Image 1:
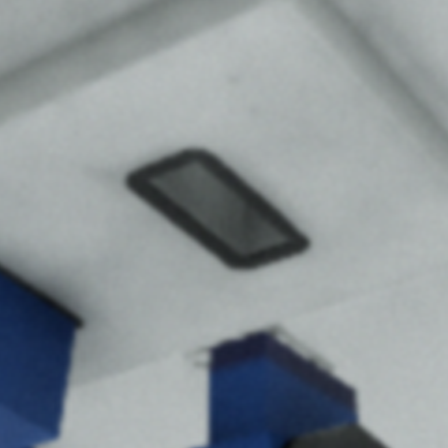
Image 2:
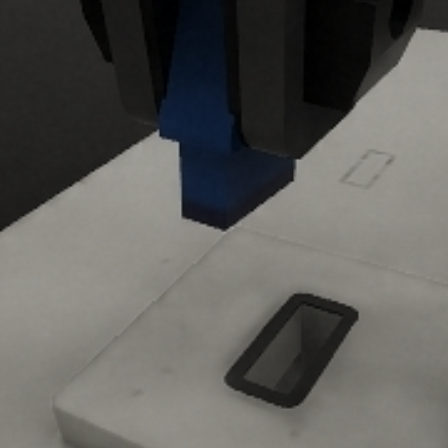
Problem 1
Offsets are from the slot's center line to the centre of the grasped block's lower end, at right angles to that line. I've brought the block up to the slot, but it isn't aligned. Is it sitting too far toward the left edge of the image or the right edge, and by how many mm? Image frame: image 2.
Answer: The left edge, 7.0 mm
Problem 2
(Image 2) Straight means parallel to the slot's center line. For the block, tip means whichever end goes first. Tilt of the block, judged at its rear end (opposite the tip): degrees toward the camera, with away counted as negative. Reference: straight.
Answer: -4°
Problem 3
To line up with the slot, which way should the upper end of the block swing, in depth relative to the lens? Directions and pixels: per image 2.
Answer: Toward the lens
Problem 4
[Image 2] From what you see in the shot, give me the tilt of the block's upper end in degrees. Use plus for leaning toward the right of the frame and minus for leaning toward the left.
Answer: 3°
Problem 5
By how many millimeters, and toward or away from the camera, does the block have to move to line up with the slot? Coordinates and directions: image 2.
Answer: 5.0 mm toward the camera.
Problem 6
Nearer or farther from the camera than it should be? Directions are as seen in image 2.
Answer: farther
